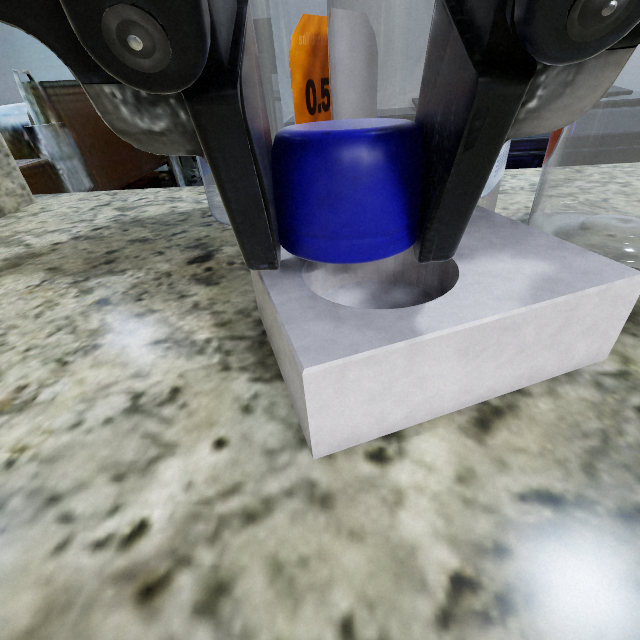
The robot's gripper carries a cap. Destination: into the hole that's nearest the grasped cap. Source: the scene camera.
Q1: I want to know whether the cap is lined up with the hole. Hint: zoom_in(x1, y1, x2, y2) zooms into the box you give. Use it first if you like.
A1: zoom_in(180, 100, 540, 460)
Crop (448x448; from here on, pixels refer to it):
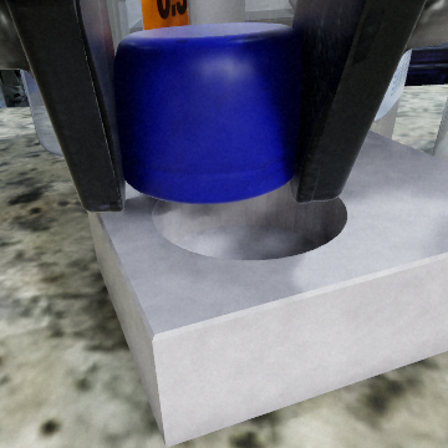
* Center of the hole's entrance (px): (246, 207)
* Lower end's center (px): (208, 172)
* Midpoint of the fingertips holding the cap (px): (208, 160)
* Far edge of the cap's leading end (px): (211, 147)
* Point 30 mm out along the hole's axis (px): (251, 31)
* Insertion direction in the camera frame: [0.07, 0.82, 0.57]
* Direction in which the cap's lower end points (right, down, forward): [0.05, 0.84, 0.53]
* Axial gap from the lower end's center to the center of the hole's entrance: 0.0084 m
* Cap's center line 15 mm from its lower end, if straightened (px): (206, 83)
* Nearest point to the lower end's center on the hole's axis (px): (248, 166)
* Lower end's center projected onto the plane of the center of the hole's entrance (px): (209, 215)

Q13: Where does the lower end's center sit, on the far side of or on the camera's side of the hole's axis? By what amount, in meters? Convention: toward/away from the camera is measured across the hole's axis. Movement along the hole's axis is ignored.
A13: 0.0028 m to the camera's side

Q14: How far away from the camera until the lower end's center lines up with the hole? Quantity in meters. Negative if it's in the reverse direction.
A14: 0.0028

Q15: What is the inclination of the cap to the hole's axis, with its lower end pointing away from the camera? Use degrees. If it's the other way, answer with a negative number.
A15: -3

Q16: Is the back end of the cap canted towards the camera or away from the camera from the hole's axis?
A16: Away

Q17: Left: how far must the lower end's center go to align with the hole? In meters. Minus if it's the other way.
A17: -0.0070

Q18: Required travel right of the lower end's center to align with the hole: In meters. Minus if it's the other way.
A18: 0.0070
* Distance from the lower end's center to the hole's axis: 0.0076 m
